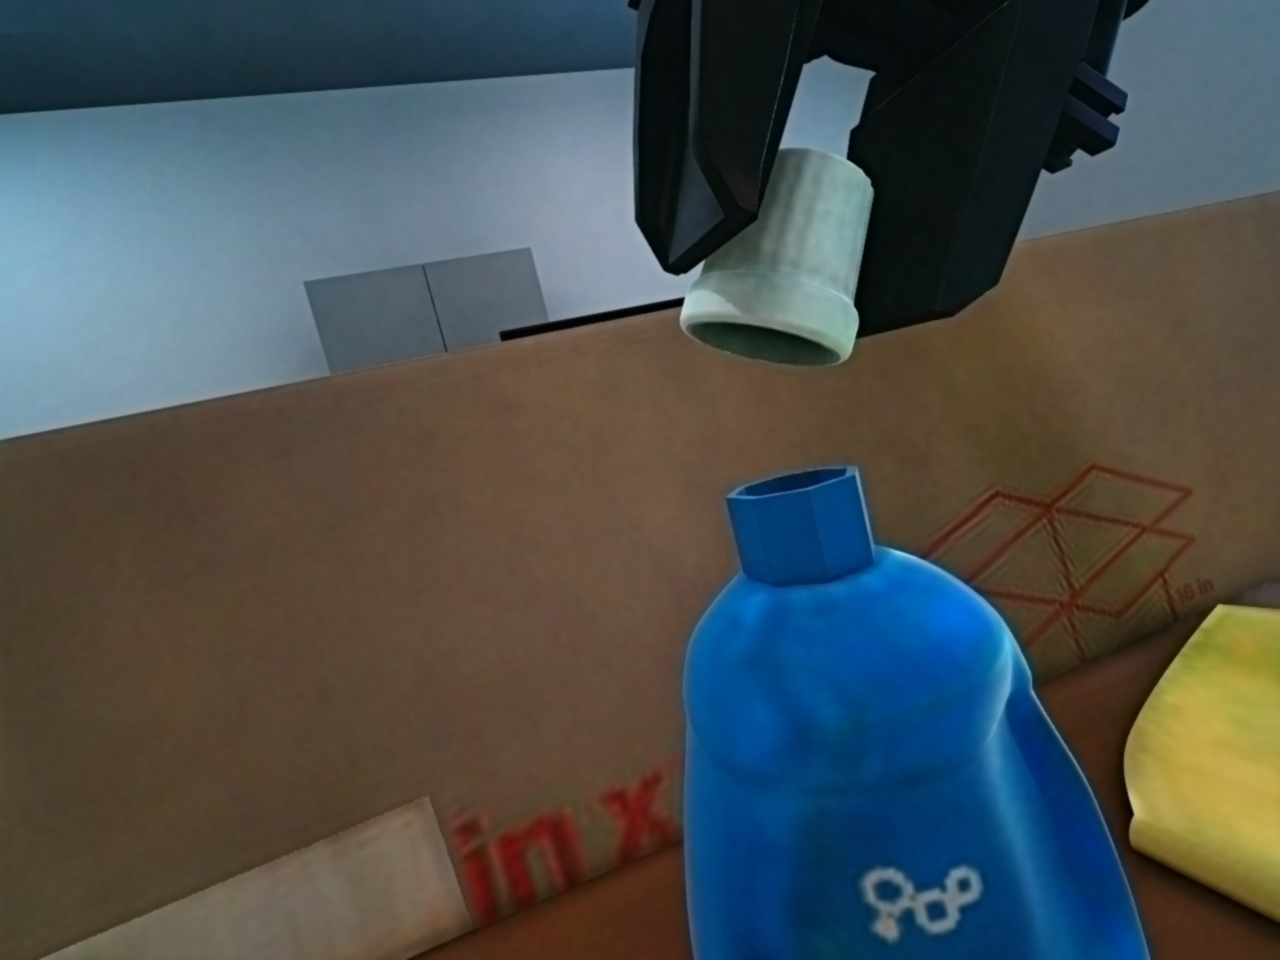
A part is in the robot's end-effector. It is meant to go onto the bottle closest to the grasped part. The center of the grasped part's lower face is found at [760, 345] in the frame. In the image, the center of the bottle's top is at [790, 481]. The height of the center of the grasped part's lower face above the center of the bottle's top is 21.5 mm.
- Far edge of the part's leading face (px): [760, 362]
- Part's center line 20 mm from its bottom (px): [794, 212]
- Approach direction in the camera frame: [0.24, 0.97, 0.08]
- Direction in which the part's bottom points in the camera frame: [-0.23, 0.97, 0.10]
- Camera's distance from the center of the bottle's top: 8.1 cm
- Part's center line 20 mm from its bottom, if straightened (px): [730, 214]
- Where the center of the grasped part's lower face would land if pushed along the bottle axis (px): [791, 481]
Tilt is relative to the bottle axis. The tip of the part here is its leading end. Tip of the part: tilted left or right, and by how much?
Left by 27°
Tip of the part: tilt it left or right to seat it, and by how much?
Right by 27°
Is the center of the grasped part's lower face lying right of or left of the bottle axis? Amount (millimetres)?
Right, 0.1 mm
